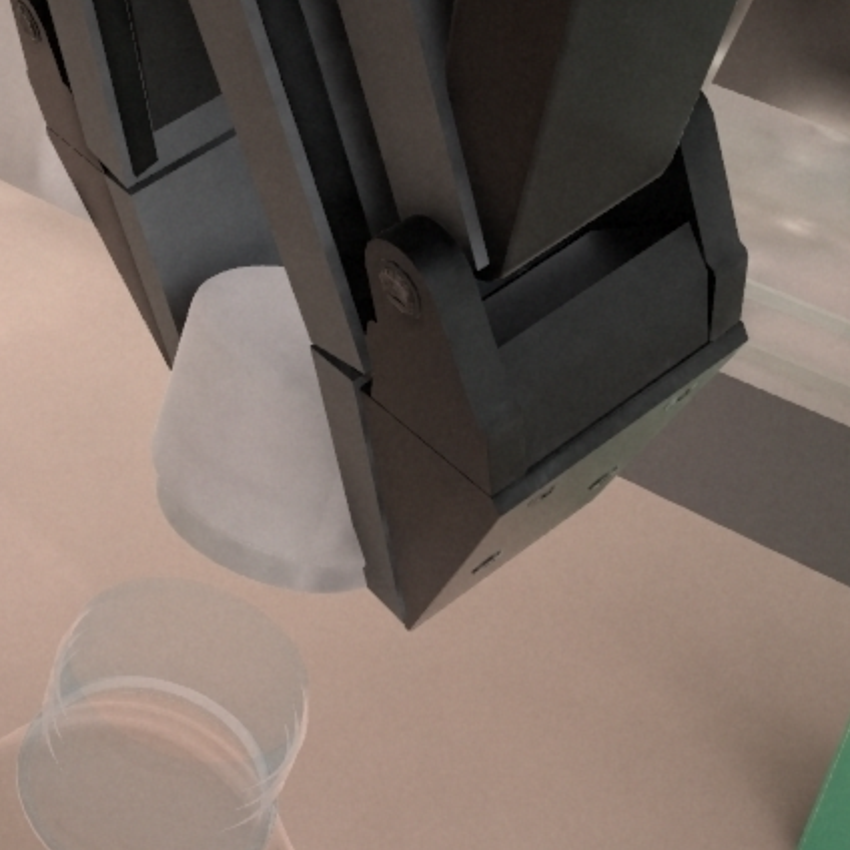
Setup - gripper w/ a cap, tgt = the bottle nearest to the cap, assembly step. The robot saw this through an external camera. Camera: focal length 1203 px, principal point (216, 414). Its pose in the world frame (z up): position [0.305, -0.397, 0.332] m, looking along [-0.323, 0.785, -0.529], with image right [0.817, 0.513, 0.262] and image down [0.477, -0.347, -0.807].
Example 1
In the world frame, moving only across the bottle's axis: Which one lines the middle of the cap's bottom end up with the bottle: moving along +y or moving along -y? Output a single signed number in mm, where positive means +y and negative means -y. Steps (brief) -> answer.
Move right ≈ -3.2 mm, along [0.95, 0.31, 0.00]
Move to the far side ≈ -22.2 mm, along [-0.31, 0.95, 0.00]
y: -3.2 × 0.31 + -22.2 × 0.95 = -22.1 mm
So: -22.1

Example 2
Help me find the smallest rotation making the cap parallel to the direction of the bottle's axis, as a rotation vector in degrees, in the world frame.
[4, 3, 0]

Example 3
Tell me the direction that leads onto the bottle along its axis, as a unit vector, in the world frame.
[0.00, 0.00, -1.00]

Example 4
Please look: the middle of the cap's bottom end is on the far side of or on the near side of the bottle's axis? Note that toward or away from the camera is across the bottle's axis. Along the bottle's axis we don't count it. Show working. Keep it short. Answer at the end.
Bottom at (278, 514), bottle at (186, 677)
Gap along the axis ≈ 7.3 mm
Pushed straight on, it lands at (260, 562)
Its miss has a component of 133.2 px to the far side
Scale that way ≈ 5.99 px/mm
Offset = 133.2 / 5.99 = 22.2 mm
So: far side

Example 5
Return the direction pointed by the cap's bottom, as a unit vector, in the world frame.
[0.06, -0.06, -1.00]

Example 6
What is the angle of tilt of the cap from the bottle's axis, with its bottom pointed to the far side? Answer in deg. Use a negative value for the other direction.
-5

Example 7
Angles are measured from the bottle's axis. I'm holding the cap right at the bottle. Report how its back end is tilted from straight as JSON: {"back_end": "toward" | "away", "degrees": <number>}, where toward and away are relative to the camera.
{"back_end": "away", "degrees": 5}

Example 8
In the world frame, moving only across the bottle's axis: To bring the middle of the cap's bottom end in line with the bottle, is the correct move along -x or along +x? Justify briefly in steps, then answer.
Move right ≈ -3.2 mm, along [0.95, 0.31, 0.00]
Move to the far side ≈ -22.2 mm, along [-0.31, 0.95, 0.00]
x: -3.2 × 0.95 + -22.2 × -0.31 = 3.8 mm
So: +x

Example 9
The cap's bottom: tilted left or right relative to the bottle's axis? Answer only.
right

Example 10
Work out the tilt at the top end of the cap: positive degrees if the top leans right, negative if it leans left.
-2°

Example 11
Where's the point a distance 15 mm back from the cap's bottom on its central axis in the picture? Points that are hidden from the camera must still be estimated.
(315, 402)

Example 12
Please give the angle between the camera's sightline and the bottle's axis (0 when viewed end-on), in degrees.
46 degrees

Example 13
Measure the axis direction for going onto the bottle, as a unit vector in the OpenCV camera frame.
[-0.26, 0.81, 0.53]

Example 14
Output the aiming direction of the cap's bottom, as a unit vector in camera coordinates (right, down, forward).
[-0.25, 0.85, 0.46]

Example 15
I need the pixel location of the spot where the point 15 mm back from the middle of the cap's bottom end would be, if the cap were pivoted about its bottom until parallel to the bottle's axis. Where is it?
(318, 408)
